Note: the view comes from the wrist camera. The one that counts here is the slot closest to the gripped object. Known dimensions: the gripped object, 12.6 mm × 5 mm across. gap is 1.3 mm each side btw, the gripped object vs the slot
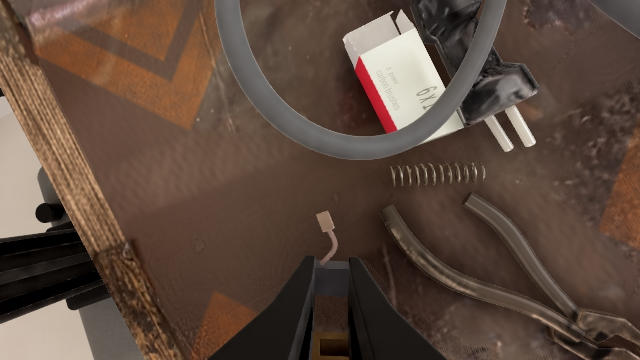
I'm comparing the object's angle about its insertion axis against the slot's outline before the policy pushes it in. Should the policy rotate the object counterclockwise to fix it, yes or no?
Yes.

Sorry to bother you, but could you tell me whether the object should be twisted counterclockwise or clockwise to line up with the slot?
Counterclockwise

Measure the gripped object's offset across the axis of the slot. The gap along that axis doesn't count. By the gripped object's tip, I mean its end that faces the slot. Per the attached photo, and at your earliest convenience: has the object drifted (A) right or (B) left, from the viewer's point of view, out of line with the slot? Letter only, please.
B

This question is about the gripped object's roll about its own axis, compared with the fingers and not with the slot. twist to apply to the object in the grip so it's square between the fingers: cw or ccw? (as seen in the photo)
ccw

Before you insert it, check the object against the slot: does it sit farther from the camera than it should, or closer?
Closer

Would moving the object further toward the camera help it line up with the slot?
No

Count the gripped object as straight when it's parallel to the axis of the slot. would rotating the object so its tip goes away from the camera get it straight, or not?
yes

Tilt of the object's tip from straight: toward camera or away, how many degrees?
Toward, 3.9°
